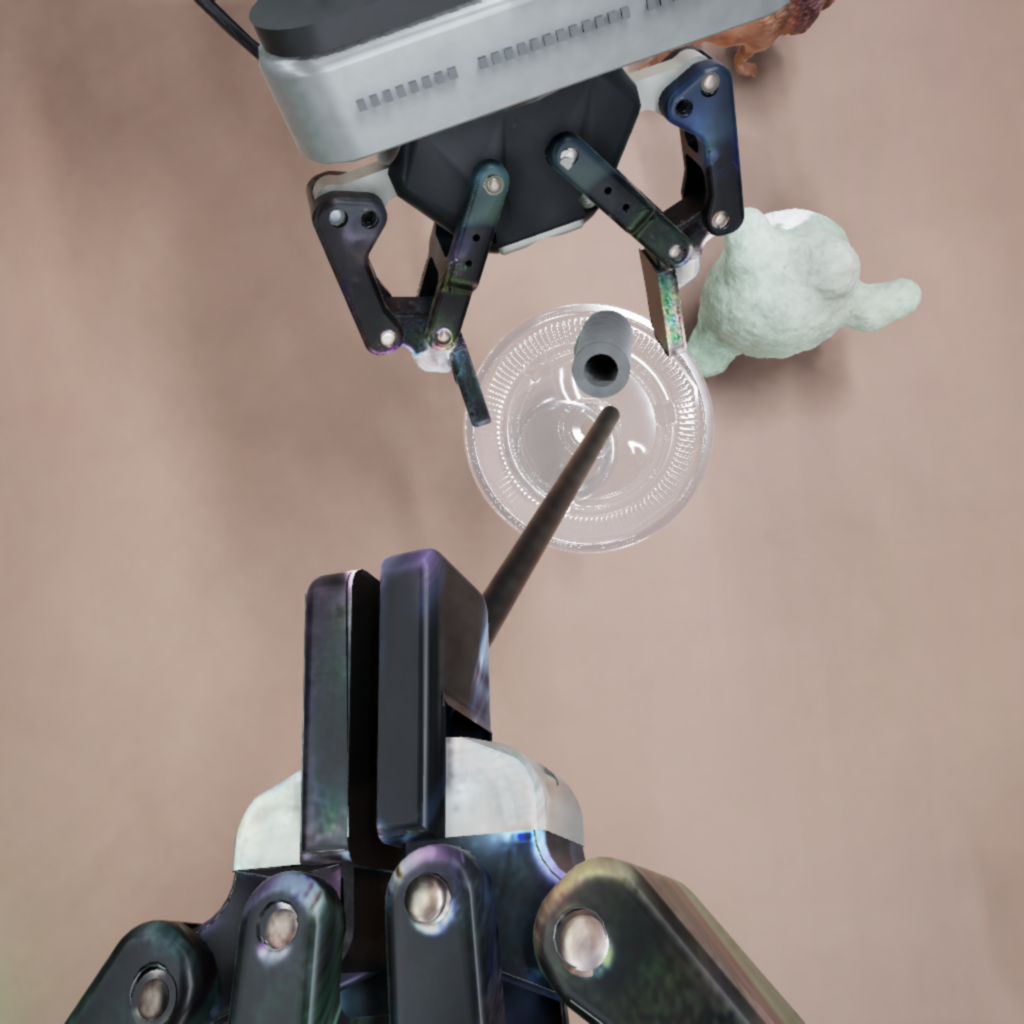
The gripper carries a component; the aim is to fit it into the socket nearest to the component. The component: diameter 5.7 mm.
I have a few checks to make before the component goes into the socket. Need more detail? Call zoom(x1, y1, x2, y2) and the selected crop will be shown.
zoom(510, 350, 670, 510)
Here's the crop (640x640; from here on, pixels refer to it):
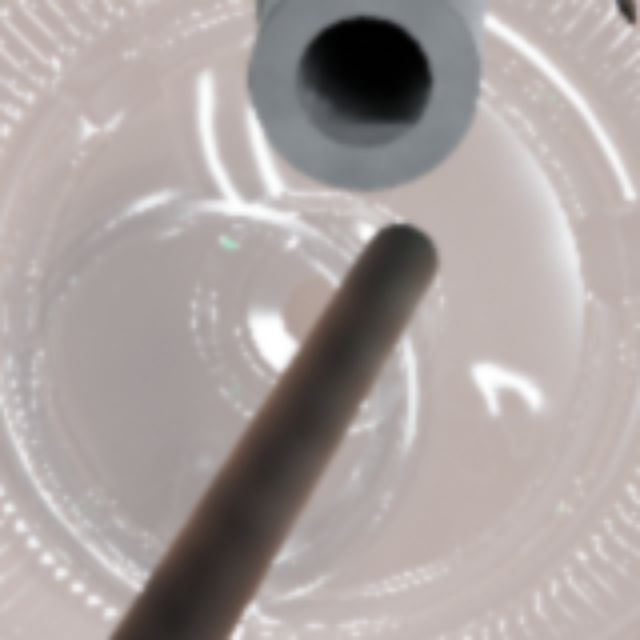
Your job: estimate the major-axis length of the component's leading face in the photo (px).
77
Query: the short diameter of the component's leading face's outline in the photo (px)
73
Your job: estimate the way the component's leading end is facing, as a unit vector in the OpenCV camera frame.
[0.24, -0.34, 0.91]
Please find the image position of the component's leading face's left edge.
(362, 254)
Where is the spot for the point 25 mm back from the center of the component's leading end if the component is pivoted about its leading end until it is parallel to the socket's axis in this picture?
(386, 380)
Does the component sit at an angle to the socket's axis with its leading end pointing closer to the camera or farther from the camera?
Farther
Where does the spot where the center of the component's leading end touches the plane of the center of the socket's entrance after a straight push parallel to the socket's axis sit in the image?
(413, 159)
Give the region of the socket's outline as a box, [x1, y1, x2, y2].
[296, 16, 432, 147]
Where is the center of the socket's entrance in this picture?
(363, 82)
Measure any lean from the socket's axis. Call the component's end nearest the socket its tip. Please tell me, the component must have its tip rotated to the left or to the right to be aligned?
To the left.
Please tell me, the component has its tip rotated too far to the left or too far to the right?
Too far to the right.
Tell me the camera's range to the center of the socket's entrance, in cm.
31.4 cm
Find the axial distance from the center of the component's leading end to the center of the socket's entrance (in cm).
2.5
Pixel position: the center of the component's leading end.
(400, 261)
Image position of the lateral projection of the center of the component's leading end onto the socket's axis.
(347, 178)
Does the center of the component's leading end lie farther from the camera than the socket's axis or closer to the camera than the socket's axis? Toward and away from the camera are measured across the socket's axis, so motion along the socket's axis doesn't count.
Farther
